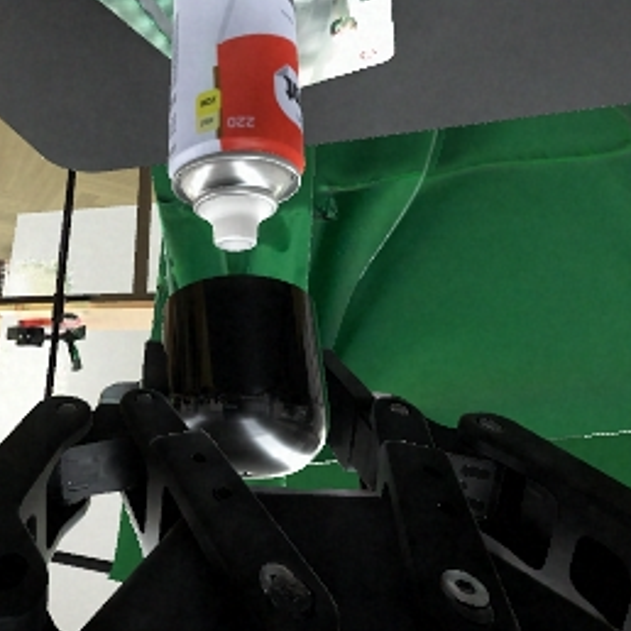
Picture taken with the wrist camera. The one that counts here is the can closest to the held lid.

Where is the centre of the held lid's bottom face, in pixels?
[237, 313]
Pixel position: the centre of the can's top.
[235, 245]
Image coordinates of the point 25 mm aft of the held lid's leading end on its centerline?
[240, 381]
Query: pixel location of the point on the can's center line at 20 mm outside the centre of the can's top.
[236, 297]
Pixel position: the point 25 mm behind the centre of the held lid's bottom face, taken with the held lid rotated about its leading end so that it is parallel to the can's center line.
[238, 385]
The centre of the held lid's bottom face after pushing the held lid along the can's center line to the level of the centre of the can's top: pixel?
[236, 245]
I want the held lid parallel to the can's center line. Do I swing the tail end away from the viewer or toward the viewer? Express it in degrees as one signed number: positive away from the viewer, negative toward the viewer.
17
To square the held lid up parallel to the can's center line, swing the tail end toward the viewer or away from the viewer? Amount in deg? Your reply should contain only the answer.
17° away
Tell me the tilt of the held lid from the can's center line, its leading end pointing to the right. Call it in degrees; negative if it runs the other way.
-2
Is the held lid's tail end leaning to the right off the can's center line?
yes
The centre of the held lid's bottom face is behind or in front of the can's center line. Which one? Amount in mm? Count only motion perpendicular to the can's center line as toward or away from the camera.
Can't tell exactly from this view: somewhere between 10.0 mm in front and 3.0 mm behind. I'd look again from closer, or from another side.
